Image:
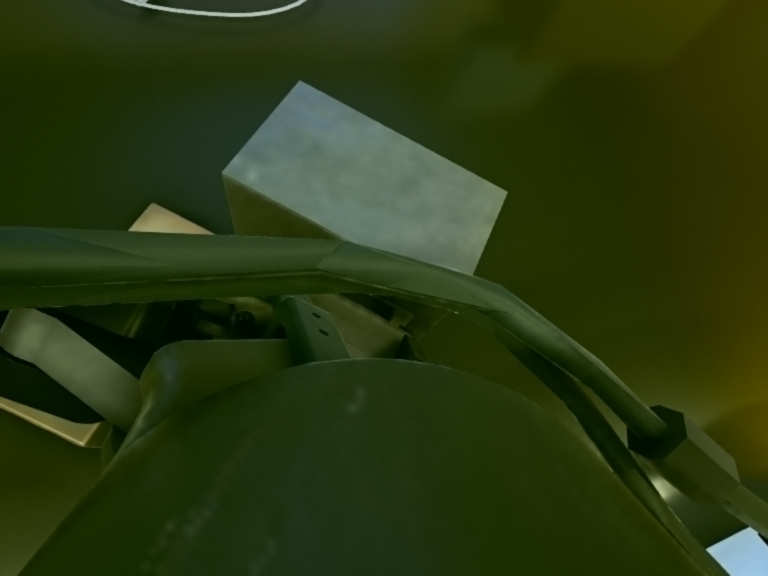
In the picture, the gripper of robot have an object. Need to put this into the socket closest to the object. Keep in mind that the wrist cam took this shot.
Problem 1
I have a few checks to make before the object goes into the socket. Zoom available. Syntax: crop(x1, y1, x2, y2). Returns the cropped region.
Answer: crop(220, 160, 550, 490)
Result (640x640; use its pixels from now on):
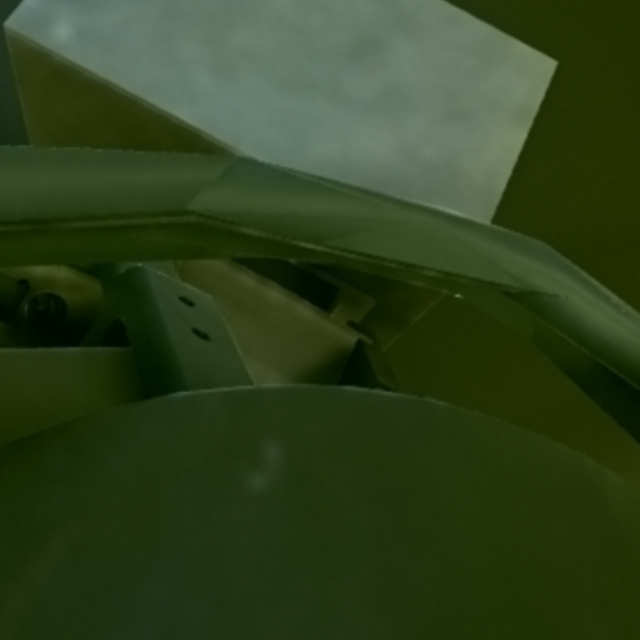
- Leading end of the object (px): (262, 294)
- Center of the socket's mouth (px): (231, 260)
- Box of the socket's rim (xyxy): [131, 176, 347, 331]
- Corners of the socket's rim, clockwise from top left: (131, 176), (347, 292), (318, 331), (131, 232)
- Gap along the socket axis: 10.3 mm
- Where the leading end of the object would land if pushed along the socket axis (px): (283, 255)
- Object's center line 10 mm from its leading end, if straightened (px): (240, 333)

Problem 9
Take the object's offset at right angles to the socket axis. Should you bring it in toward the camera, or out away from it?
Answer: Out away from it

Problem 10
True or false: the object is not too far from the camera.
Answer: True

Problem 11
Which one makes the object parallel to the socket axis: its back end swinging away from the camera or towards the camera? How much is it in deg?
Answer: 3 degrees towards

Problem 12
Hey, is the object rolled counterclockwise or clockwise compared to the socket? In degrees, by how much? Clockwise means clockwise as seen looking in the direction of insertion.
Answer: 11 degrees clockwise

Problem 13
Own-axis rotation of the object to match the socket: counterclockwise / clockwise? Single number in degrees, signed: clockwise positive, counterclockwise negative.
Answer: -11

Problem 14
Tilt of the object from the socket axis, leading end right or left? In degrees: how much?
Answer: 1 degree left

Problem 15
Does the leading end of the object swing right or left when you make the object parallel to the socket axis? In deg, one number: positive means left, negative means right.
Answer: -1

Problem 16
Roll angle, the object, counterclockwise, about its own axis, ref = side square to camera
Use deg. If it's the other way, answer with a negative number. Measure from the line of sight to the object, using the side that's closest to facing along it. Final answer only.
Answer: -9
